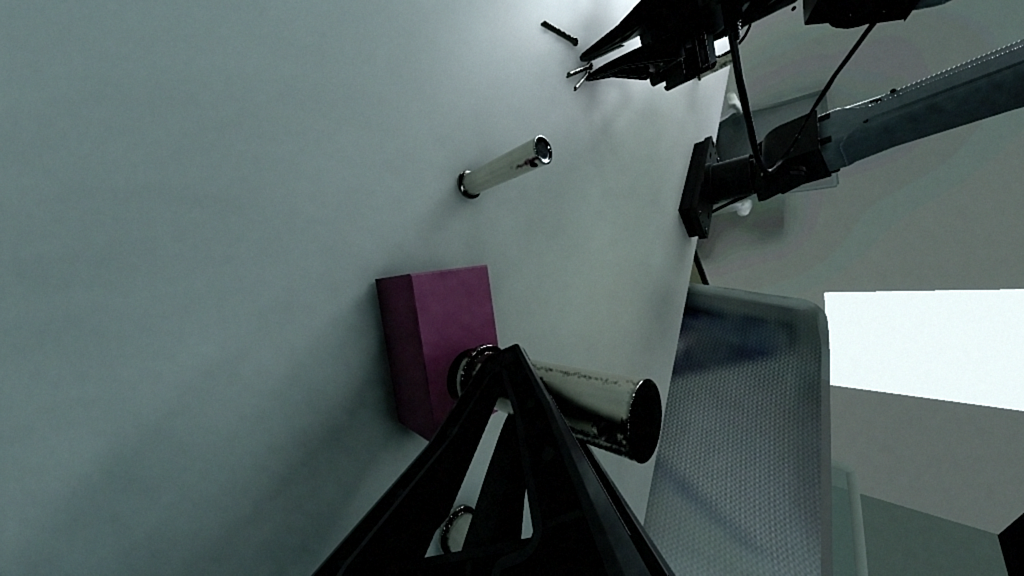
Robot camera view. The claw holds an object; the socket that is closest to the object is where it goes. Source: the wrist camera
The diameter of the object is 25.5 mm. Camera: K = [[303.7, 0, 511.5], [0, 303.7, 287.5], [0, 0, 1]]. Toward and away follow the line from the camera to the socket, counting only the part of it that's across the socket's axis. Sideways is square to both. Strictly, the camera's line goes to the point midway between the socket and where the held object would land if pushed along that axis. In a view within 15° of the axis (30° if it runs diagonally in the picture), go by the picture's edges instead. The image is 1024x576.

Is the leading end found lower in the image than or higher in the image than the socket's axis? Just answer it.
higher
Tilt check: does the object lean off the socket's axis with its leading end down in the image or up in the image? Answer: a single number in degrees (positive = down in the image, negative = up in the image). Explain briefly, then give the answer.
Leading end at [483, 376]
50 mm back along its center line: [594, 406]
If it were straight, that would be at [595, 406]
The difference has a component of 0.6 px up in the image
At about 3.75 px/mm, that's 0.6 / 3.75 = 0.2 mm
Its back end leans asin(0.2 / 50) = 0° that way
Answer: 0
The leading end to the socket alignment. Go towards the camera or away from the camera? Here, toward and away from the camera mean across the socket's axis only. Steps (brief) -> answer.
Leading end at [483, 376], socket at [471, 376]
Gap along the axis ≈ 23.3 mm
Pushed straight in, it lands at [450, 367]
Its miss has a component of 22.0 px towards the camera
Scale that way ≈ 1.73 px/mm
Offset = 22.0 / 1.73 = 12.7 mm
Answer: away
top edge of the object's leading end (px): [491, 345]
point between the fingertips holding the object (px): [522, 374]
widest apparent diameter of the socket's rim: 59 px
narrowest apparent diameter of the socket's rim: 44 px
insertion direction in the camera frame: [-0.70, 0.04, 0.72]
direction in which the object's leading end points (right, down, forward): [-0.69, 0.04, 0.72]
